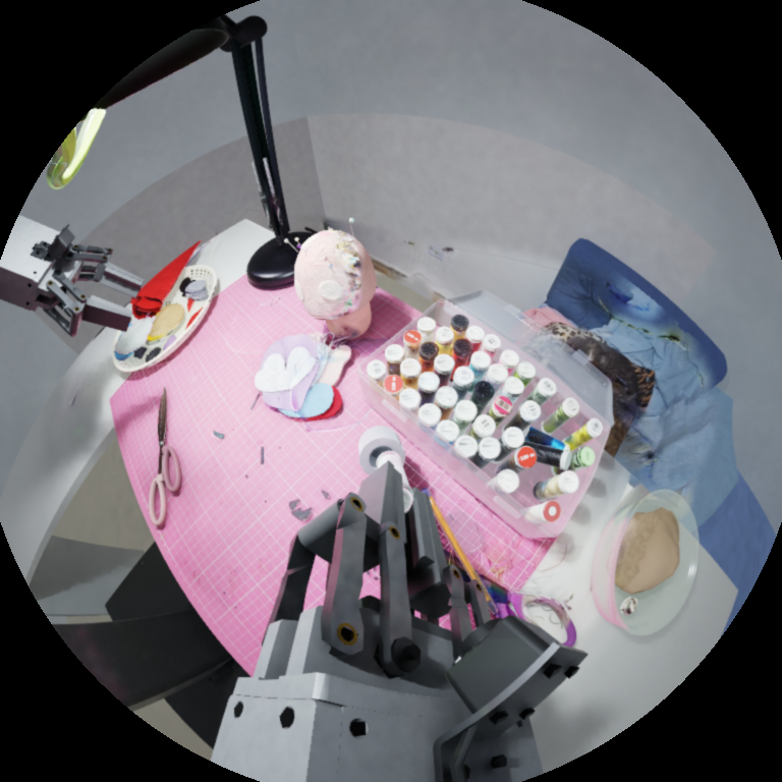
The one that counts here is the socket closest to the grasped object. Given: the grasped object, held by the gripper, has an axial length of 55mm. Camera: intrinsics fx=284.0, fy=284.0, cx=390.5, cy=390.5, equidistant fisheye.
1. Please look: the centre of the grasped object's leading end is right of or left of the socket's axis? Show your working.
Leading end at [389, 462], socket at [382, 458]
Gap along the axis ≈ 8.3 mm
Pushed straight in, it lands at [387, 458]
Its miss has a component of 5.0 px right
Scale that way ≈ 1.29 px/mm
Offset = 5.0 / 1.29 = 3.9 mm
Final answer: right

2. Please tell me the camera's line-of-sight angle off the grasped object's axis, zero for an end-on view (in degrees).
23°

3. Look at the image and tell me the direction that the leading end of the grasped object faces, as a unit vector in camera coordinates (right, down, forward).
[-0.11, -0.14, 0.98]

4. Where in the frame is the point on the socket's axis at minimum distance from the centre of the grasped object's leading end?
[383, 463]

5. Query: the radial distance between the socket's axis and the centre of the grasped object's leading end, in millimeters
3.9 mm
